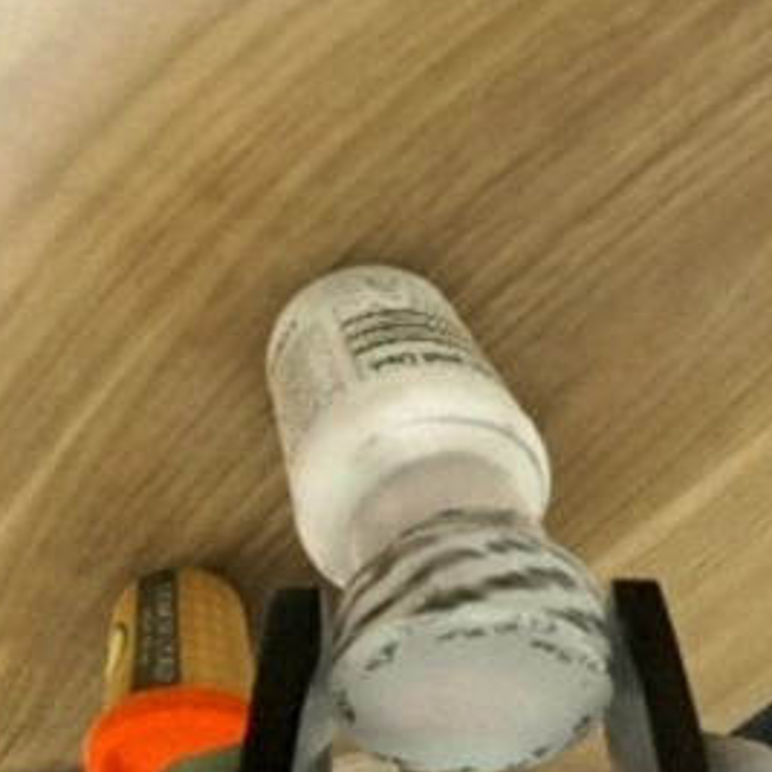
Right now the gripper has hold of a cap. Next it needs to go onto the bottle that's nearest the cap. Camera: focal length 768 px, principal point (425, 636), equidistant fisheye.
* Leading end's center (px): (470, 615)
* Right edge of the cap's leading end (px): (596, 589)
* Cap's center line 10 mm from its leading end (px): (472, 667)
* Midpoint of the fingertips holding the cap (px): (466, 613)
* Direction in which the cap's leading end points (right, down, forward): [0.01, -0.76, 0.65]
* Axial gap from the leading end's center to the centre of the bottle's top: 7 mm
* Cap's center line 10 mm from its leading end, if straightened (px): (490, 664)
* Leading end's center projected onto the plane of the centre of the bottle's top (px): (457, 583)
